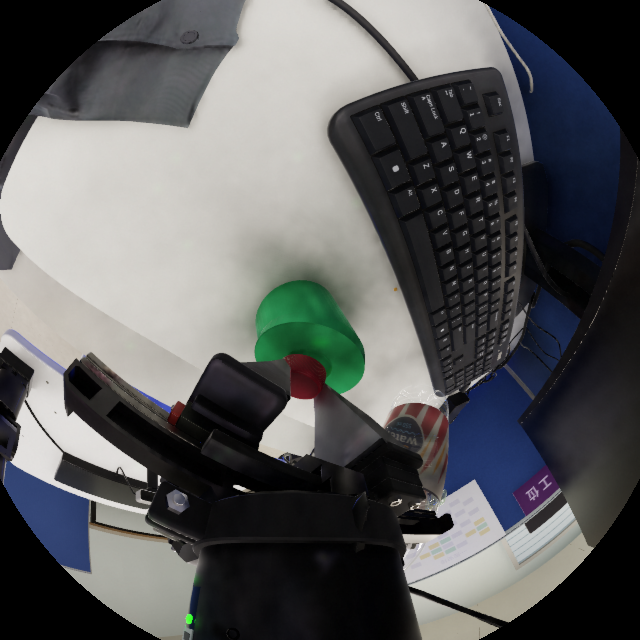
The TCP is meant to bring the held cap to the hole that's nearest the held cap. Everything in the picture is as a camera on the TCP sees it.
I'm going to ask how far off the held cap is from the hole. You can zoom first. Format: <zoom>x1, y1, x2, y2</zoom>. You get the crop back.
<zoom>250, 290, 350, 390</zoom>
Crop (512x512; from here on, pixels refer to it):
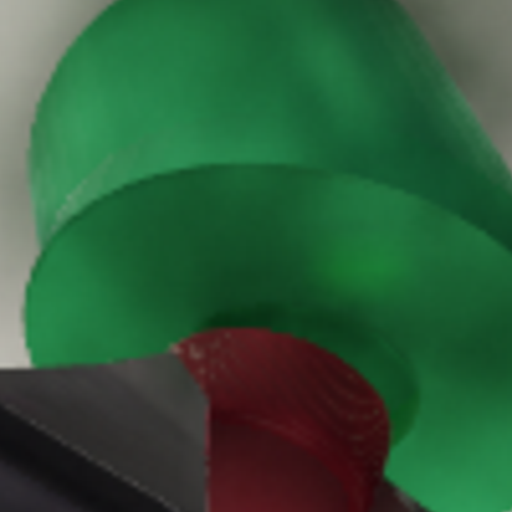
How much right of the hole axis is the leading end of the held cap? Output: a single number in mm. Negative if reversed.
-3
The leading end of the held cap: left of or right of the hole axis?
Left
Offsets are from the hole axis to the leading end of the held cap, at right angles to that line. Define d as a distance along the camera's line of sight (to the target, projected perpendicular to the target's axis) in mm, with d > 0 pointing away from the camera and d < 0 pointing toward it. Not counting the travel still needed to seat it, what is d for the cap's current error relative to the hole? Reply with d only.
-9
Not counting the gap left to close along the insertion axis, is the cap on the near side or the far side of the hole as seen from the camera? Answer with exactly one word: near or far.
near
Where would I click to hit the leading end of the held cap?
(269, 416)
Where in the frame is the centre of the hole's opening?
(296, 390)
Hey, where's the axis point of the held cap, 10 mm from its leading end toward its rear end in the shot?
(249, 478)
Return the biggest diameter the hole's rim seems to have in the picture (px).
246 px
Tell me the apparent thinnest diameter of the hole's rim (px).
156 px
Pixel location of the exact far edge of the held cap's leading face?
(253, 486)
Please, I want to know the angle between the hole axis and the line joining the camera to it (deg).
51°
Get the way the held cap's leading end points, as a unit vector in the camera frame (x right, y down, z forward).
[0.19, -0.59, 0.78]
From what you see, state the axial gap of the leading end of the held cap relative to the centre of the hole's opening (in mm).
13 mm
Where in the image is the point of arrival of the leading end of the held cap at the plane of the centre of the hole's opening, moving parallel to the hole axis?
(287, 343)
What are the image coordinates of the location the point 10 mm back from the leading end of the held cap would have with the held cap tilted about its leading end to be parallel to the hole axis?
(253, 480)
